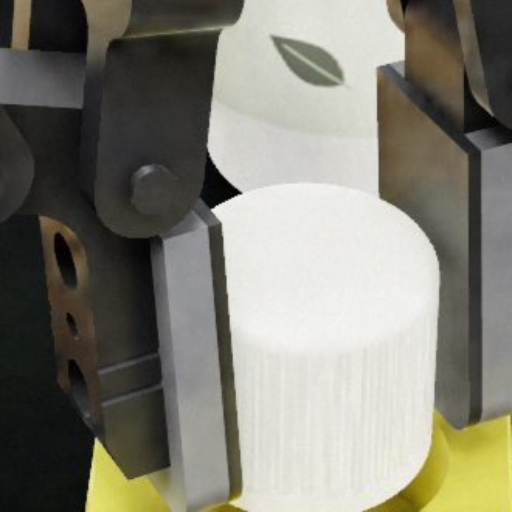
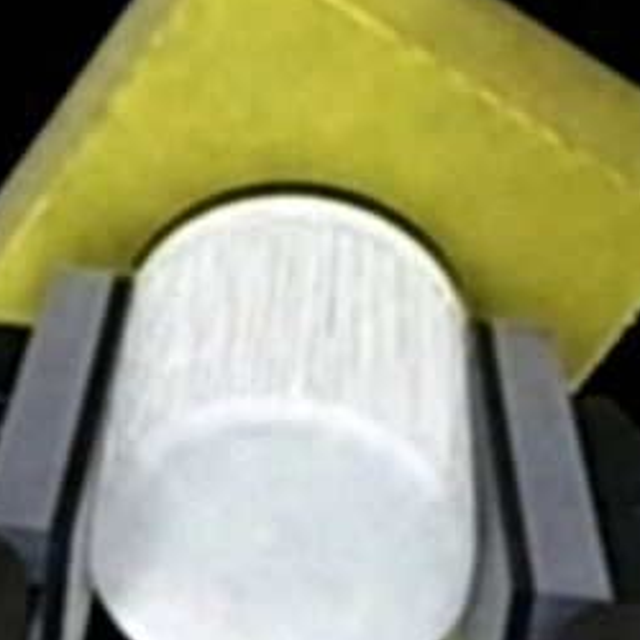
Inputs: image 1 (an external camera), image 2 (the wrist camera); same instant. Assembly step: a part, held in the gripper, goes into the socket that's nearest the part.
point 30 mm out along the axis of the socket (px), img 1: [305, 238]
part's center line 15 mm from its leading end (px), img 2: [285, 464]
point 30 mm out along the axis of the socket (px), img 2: [281, 577]
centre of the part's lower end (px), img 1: [303, 431]
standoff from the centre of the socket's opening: 3 mm
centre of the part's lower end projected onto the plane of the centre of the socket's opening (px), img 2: [294, 322]
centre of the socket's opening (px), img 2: [293, 343]
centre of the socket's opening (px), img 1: [313, 458]

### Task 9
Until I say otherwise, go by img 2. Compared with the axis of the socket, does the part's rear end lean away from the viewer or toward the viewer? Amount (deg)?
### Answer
6° away
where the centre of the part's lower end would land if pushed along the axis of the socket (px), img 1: [304, 449]
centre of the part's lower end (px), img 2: [293, 339]

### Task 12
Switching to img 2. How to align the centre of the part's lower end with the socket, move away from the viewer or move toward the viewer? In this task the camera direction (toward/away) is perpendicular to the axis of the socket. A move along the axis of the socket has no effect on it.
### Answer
away

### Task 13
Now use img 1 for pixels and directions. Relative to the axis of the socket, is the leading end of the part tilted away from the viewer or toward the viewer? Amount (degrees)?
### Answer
6° away

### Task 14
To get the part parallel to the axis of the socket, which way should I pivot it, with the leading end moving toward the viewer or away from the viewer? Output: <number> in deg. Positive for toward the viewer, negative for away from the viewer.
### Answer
6
